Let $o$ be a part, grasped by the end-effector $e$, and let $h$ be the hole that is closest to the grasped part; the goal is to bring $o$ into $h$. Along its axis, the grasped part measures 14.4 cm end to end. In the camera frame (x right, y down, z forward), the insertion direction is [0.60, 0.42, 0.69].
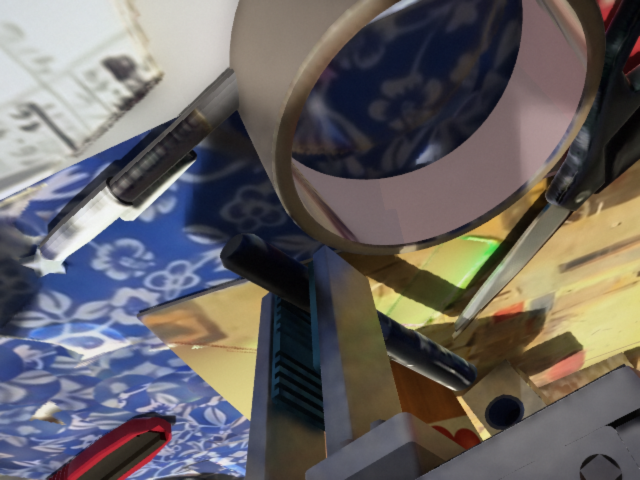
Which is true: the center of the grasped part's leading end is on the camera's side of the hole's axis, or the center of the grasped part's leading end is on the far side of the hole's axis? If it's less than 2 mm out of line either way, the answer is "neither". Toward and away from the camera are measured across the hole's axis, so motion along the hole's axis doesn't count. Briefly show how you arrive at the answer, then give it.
Leading end at (464, 377), hole at (504, 412)
Gap along the axis ≈ 85.6 mm
Pushed straight in, it lands at (520, 410)
Its miss has a component of 13.4 px towards the camera
Scale that way ≈ 1.75 px/mm
Offset = 13.4 / 1.75 = 7.7 mm
So: camera's side
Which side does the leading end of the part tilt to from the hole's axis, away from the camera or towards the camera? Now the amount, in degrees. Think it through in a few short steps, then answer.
If it were straight, the part would be seen about 25° from end-on
It's seen about 32° from end-on
Its rear end leans 32 - 25 = 7° away from the camera, so its leading end points towards the camera
So: 7° towards
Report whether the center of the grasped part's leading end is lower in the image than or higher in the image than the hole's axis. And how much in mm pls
5.8 mm higher
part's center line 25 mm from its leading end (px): (436, 362)
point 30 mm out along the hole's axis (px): (486, 403)
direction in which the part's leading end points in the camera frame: [0.67, 0.45, 0.59]
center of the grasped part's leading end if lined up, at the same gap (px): (445, 381)
